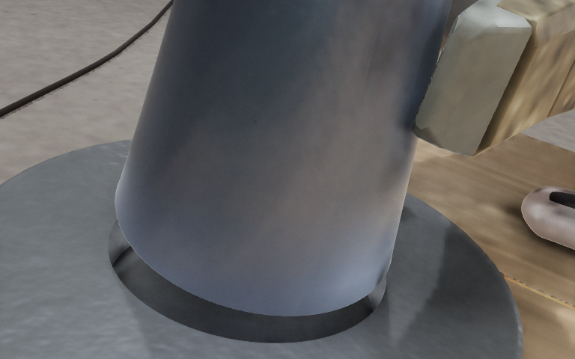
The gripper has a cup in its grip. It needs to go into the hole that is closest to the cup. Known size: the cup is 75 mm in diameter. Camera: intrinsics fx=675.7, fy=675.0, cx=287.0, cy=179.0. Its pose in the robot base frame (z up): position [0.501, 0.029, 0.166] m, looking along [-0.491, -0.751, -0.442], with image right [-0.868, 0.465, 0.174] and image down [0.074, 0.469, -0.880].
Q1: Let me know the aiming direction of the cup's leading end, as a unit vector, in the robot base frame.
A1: [0.00, -0.13, -0.99]

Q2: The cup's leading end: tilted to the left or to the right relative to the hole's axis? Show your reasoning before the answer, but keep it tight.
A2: Leading end at (257, 214)
50 mm back along its center line: (303, 44)
If it were straight, that would be at (290, 33)
The difference has a component of 14.9 px to the right
At about 4.31 px/mm, that's 14.9 / 4.31 = 3.5 mm
Its rear end leans asin(3.5 / 50) = 4° that way, so its leading end points to the left
Final answer: Left

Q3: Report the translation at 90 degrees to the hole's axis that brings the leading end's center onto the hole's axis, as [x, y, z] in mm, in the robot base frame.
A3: [0.3, 0.1, 0.0]

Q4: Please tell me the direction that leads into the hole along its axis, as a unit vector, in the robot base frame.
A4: [0.00, 0.00, -1.00]

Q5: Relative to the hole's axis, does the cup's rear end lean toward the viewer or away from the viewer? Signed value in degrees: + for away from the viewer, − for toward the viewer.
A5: -6
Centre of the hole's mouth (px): (250, 249)
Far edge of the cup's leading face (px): (270, 146)
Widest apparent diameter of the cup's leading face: 282 px
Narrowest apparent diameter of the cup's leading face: 168 px
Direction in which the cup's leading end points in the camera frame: [-0.24, 0.81, 0.54]
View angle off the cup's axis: 54°
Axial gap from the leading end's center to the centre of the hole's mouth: 10.9 mm
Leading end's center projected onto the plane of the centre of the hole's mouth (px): (251, 248)
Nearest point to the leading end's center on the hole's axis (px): (256, 215)
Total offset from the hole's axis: 0.3 mm
